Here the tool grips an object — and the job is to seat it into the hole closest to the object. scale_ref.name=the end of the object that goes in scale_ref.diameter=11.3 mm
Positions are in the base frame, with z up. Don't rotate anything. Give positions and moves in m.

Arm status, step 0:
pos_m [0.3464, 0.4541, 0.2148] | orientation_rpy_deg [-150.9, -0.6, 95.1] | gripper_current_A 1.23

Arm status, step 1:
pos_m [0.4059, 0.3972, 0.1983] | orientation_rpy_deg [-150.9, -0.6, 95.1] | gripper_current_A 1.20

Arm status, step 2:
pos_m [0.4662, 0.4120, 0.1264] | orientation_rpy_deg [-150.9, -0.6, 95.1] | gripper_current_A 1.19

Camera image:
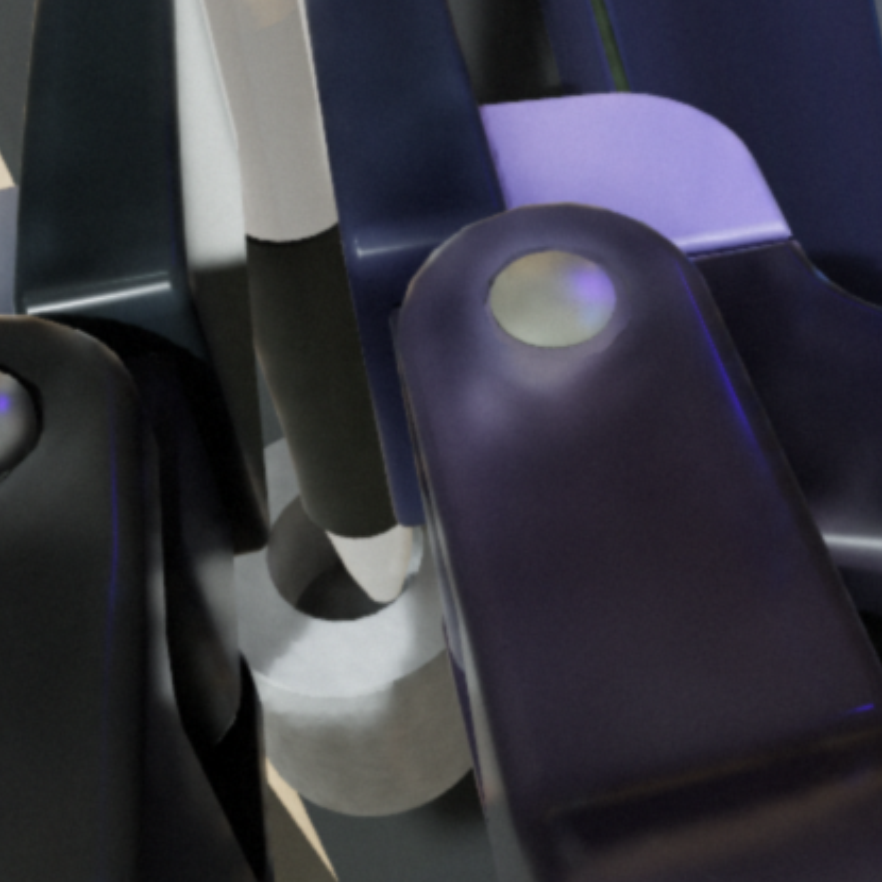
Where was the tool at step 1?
[0.4059, 0.3972, 0.1983]

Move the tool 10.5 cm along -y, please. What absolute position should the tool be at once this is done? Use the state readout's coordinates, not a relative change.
[0.4662, 0.3070, 0.1264]

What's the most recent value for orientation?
[-150.9, -0.6, 95.1]
